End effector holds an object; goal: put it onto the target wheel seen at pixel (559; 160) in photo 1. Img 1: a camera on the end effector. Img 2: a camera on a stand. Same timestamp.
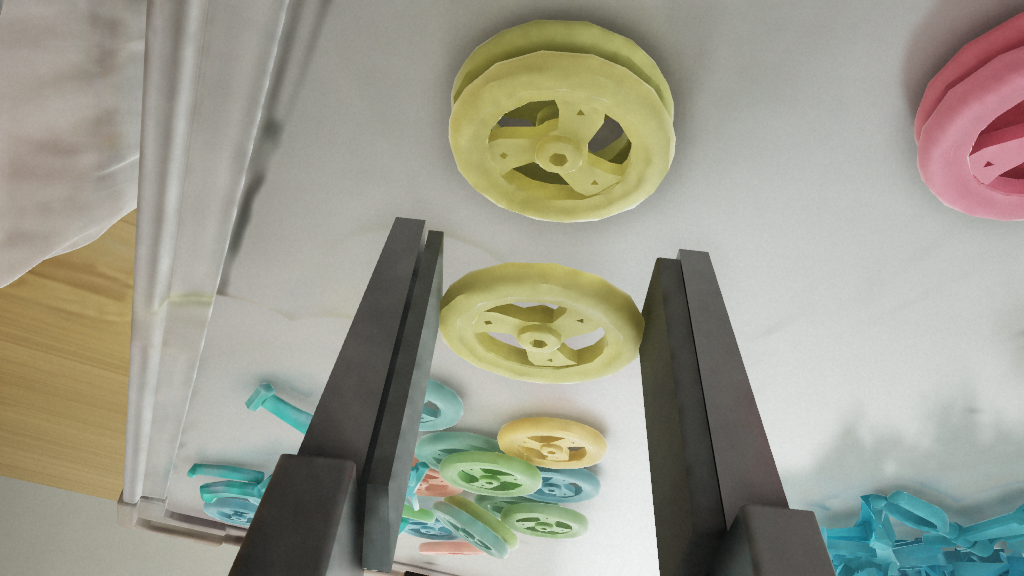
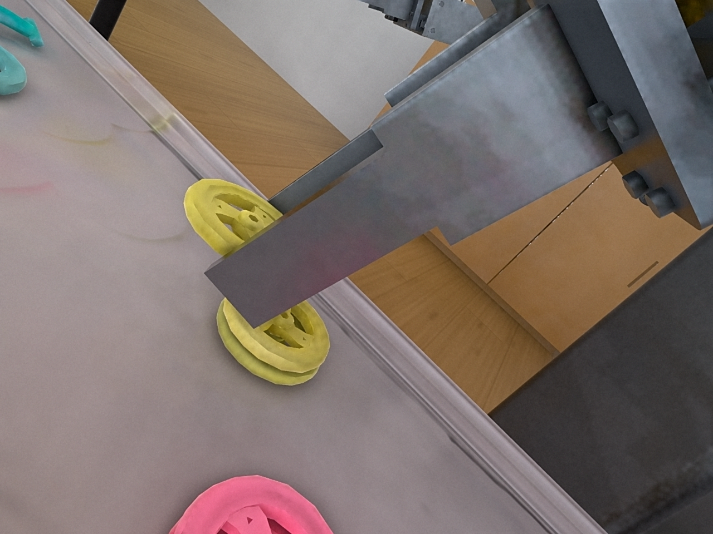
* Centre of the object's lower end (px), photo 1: (541, 314)
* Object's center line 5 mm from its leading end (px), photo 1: (538, 343)
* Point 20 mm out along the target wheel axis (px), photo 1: (544, 284)
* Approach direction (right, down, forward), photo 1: [0.12, -0.84, 0.53]
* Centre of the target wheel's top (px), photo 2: (284, 315)
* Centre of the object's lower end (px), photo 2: (242, 234)
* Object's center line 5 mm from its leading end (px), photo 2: (253, 218)
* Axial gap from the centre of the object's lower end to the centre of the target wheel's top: 12.4 mm
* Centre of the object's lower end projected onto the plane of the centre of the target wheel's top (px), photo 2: (215, 270)
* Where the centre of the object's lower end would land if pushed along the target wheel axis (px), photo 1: (549, 246)
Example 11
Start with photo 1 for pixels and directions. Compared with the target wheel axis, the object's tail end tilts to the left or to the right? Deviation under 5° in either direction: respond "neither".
neither
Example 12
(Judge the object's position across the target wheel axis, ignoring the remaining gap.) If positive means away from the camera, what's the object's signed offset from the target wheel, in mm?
+20.1 mm
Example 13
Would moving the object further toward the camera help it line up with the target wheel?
Yes
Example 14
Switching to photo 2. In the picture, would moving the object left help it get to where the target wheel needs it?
No
